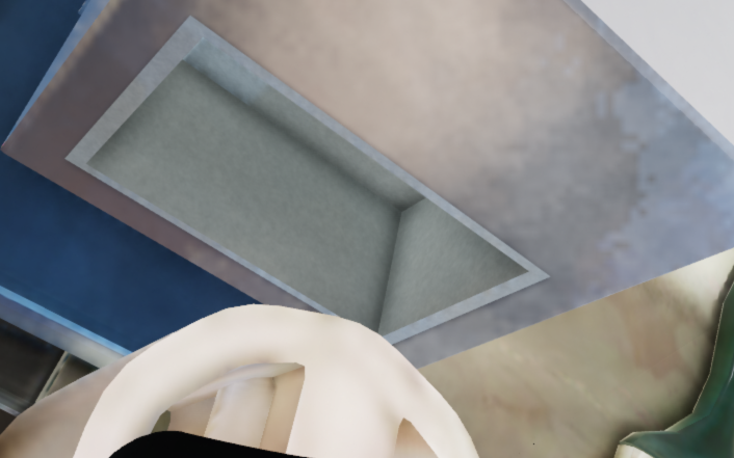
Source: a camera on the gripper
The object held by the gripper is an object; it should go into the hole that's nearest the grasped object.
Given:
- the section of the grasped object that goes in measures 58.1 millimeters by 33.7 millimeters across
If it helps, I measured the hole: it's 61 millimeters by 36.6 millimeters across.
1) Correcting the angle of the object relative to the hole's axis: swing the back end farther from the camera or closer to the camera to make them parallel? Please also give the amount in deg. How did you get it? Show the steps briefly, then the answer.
Leading end at (292, 356)
10 mm back along its center line: (274, 424)
If it were straight, that would be at (275, 422)
The difference has a component of 2.5 px farther from the camera
At about 3.04 px/mm, that's 2.5 / 3.04 = 0.8 mm
Its back end leans asin(0.8 / 10) = 5° that way, so its leading end points closer to the camera
=> closer, 5°
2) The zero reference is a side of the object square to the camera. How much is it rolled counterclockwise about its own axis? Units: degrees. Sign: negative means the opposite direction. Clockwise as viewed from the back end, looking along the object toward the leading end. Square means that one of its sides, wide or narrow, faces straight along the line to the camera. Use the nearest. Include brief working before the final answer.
Across its leading end, its midline runs from (237, 327) to (344, 383)
Square to the camera, that would run from (227, 339) to (358, 374)
So it's rolled about 29° clockwise
=> -29
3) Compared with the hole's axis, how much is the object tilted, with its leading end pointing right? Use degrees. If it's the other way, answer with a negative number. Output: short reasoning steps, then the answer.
Leading end at (292, 356)
10 mm back along its center line: (274, 424)
If it were straight, that would be at (275, 422)
The difference has a component of 0.5 px left
At about 7.58 px/mm, that's 0.5 / 7.58 = 0.1 mm
Its back end leans asin(0.1 / 10) = 1° that way, so its leading end points right
=> 1
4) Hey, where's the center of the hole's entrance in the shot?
(306, 217)
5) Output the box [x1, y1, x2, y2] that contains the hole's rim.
[85, 37, 529, 339]
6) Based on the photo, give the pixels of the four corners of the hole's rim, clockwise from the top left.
(202, 37), (529, 271), (376, 339), (85, 163)
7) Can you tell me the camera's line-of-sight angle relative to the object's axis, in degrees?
67°
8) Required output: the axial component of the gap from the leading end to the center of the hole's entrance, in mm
24.1 mm
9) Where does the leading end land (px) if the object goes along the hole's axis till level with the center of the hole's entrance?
(328, 222)
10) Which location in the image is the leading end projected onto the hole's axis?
(268, 350)
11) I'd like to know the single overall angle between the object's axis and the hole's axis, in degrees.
5°
